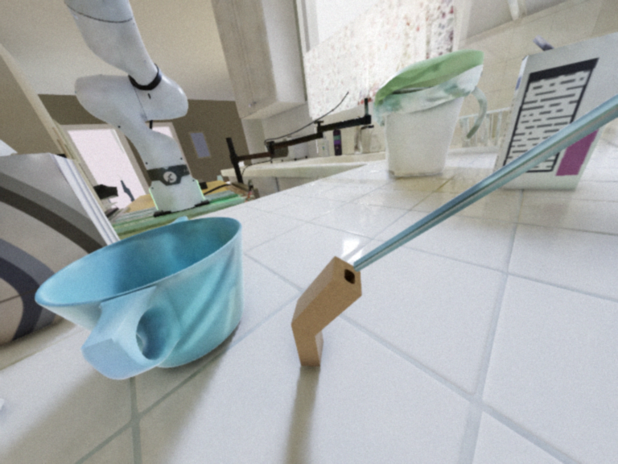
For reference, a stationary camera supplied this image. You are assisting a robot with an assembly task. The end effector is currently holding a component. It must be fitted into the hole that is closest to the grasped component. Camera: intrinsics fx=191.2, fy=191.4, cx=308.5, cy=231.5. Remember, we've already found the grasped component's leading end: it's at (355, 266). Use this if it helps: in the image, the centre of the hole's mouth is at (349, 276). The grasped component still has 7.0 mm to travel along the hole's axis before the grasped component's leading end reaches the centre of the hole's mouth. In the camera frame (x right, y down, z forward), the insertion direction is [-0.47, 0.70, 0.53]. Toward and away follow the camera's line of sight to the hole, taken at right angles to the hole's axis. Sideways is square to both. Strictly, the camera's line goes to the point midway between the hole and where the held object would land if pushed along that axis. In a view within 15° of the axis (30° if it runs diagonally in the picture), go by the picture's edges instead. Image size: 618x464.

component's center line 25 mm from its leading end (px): (416, 229)
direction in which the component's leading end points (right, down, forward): [-0.63, 0.57, 0.53]
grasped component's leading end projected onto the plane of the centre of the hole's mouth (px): (345, 277)
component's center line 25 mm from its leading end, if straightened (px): (403, 218)
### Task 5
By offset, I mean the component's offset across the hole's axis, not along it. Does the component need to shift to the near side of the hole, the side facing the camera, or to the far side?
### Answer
far
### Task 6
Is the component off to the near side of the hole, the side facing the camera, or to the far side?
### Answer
near
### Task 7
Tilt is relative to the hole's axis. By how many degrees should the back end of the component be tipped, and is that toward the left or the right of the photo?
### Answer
12°, toward the left.
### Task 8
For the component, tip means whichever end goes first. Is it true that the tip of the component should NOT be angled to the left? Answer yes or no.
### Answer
yes
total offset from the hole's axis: 2.9 mm
